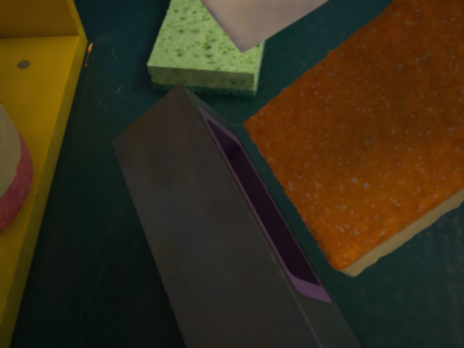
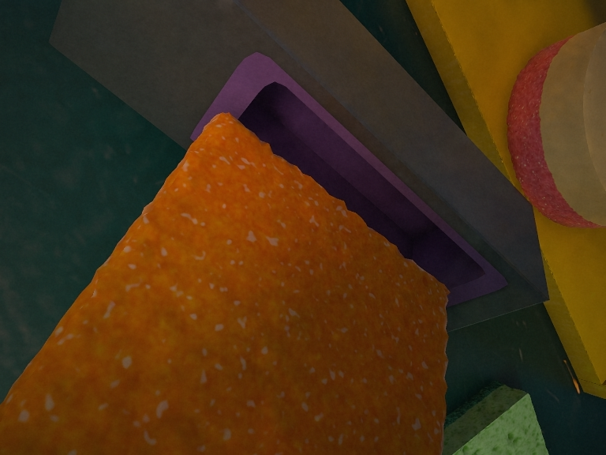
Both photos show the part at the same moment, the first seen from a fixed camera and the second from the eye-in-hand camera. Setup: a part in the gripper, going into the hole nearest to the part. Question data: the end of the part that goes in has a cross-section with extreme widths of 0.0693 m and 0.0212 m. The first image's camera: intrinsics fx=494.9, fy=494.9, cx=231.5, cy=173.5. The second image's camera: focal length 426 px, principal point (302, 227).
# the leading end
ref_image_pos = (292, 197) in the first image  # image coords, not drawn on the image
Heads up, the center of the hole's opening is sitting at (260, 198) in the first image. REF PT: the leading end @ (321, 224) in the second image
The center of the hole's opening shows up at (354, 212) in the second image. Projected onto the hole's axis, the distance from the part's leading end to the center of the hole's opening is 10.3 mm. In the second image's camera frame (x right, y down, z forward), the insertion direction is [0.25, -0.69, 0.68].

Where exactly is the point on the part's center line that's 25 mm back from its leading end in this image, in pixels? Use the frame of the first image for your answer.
(348, 156)

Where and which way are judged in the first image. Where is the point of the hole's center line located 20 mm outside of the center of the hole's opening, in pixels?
(302, 166)

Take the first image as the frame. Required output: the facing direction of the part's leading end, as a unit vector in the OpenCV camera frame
[-0.77, 0.60, 0.23]

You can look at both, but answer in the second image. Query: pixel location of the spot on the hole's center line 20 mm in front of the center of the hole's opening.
(339, 270)

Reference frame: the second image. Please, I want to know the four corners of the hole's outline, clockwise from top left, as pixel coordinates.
(274, 75), (489, 273), (409, 305), (212, 147)

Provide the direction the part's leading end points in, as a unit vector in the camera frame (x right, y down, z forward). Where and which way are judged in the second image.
[0.25, -0.69, 0.67]

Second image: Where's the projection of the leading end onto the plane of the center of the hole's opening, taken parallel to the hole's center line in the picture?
(330, 197)

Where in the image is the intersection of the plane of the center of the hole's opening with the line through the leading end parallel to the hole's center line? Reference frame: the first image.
(270, 214)

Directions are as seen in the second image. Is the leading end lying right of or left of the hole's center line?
Left

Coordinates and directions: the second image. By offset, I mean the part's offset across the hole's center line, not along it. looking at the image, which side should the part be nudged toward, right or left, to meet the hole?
right

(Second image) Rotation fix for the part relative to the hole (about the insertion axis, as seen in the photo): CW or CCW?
CW

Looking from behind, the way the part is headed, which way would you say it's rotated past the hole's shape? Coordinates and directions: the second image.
Counterclockwise.

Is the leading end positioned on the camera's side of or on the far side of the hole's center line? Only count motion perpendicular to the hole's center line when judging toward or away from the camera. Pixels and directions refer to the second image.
Camera's side

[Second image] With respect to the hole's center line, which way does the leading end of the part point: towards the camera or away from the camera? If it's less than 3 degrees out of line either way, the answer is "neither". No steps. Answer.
neither

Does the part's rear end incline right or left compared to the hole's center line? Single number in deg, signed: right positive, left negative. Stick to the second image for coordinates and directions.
0
